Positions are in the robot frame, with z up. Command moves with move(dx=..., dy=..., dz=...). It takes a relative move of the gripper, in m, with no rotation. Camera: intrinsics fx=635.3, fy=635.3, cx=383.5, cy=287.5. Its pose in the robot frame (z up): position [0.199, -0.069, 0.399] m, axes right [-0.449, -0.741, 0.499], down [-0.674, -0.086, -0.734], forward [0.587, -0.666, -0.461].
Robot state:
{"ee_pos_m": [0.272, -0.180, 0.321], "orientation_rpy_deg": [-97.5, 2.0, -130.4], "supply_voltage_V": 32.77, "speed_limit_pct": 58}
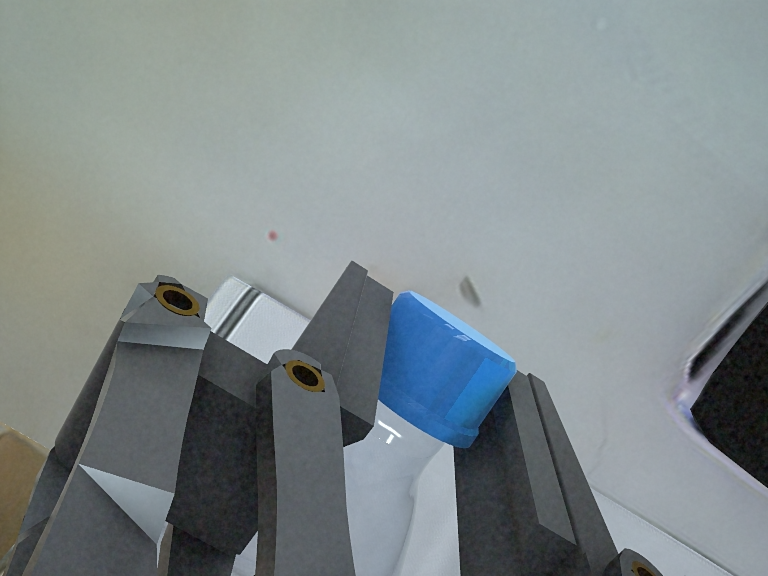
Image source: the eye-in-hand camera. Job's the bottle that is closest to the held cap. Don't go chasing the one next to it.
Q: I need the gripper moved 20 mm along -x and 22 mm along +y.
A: move(dx=-0.020, dy=0.022, dz=0.000)
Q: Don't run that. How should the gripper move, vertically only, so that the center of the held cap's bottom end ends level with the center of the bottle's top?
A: move(dx=0.000, dy=0.000, dz=-0.007)
